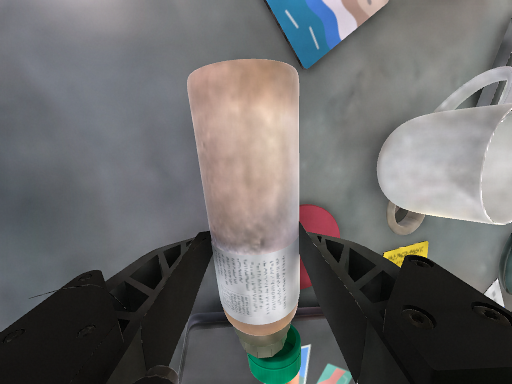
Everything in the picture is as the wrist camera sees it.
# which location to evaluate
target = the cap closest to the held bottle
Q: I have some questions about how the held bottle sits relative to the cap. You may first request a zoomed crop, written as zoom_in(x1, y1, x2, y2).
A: zoom_in(150, 104, 430, 384)
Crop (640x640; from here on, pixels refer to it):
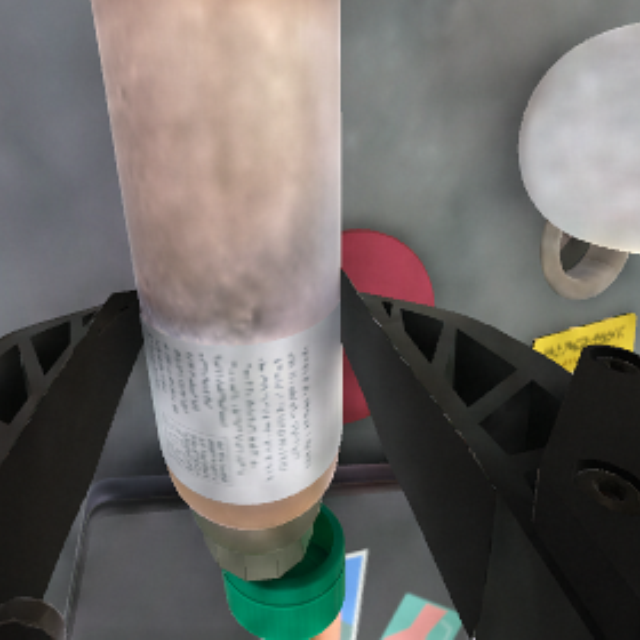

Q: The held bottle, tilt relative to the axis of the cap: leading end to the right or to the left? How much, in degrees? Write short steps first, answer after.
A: Leading end at [257, 521]
50 mm back along its center line: [247, 392]
If it were straight, that would be at [245, 368]
The difference has a component of 1.3 px to the right
At about 3.31 px/mm, that's 1.3 / 3.31 = 0.4 mm
Its back end leans asin(0.4 / 50) = 0° that way
=> 0°

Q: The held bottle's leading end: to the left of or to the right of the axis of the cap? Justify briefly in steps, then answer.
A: Leading end at [257, 521], cap at [280, 533]
Gap along the axis ≈ 6.6 mm
Pushed straight in, it lands at [259, 541]
Its miss has a component of 22.0 px to the left
Scale that way ≈ 3.08 px/mm
Offset = 22.0 / 3.08 = 7.1 mm
=> left

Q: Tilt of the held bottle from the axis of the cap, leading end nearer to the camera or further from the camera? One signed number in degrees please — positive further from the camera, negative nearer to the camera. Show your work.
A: If it were straight, the held bottle would be seen about 52° from end-on
It's seen about 37° from end-on
Its back end leans 52 - 37 = 15° nearer to the camera, so its leading end points further from the camera
=> 15

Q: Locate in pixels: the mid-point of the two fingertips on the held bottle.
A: [239, 283]

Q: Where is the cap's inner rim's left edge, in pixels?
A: [228, 537]

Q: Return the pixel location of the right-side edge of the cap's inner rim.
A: [333, 528]

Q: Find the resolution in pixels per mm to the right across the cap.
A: 3.1

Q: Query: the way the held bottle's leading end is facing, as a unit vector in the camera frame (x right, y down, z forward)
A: [0.07, 0.95, 0.29]

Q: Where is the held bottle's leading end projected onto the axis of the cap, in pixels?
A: [279, 513]

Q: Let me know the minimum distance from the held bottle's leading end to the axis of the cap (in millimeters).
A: 7.6
